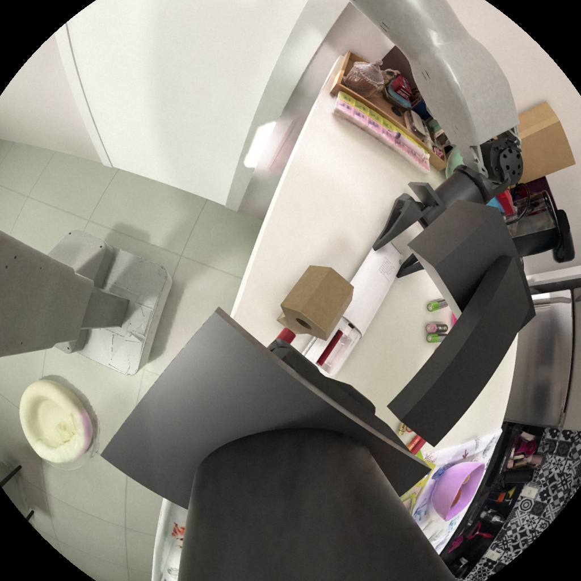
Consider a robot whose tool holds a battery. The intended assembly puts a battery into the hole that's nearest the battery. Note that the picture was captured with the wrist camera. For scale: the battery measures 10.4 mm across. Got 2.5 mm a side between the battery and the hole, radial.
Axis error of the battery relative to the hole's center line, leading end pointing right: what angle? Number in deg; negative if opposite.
2
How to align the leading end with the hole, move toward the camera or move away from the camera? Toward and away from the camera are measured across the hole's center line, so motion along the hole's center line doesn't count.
Away
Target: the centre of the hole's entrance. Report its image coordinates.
[303, 323]
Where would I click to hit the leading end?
[290, 331]
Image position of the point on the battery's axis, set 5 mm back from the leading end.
[286, 336]
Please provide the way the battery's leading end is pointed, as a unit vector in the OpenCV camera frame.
[0.60, -0.74, 0.30]
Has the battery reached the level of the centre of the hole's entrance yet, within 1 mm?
No
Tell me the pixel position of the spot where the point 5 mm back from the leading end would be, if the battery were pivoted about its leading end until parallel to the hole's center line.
[286, 337]
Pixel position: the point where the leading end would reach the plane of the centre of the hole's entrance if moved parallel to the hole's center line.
[303, 313]
